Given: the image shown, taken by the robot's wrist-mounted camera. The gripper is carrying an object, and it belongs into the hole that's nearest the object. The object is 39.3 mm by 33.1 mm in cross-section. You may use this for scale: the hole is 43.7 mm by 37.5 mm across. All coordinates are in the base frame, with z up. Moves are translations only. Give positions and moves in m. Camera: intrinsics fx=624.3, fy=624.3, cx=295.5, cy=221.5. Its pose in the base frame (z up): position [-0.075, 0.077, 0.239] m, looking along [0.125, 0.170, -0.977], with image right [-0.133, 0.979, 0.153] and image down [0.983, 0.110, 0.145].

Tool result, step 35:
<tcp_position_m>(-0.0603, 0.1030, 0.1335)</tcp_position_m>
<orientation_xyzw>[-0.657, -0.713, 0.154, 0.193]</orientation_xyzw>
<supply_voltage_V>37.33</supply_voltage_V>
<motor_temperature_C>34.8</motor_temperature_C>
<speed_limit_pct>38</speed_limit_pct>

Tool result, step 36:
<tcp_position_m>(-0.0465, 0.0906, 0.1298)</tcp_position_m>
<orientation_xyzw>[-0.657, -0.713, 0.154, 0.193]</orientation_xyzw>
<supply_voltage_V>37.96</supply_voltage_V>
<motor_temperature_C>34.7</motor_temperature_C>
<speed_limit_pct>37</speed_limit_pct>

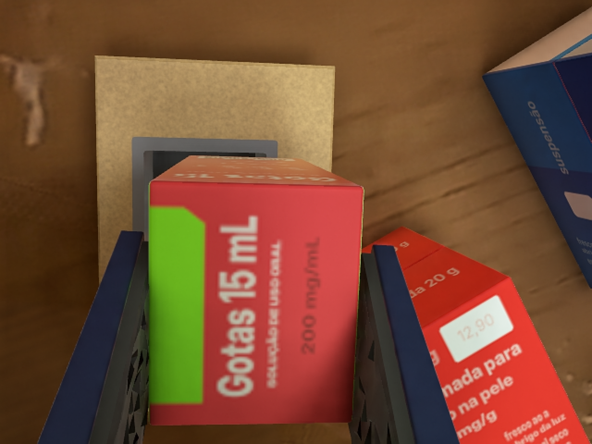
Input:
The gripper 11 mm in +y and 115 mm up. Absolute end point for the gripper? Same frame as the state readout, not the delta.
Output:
(-0.0465, 0.1016, 0.2448)
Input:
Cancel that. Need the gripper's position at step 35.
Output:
(-0.0603, 0.1030, 0.1335)
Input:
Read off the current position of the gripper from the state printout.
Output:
(-0.0465, 0.0906, 0.1298)
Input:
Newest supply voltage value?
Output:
37.96 V
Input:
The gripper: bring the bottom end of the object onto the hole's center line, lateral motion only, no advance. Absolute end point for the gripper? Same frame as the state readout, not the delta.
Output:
(-0.0439, 0.0796, 0.1298)
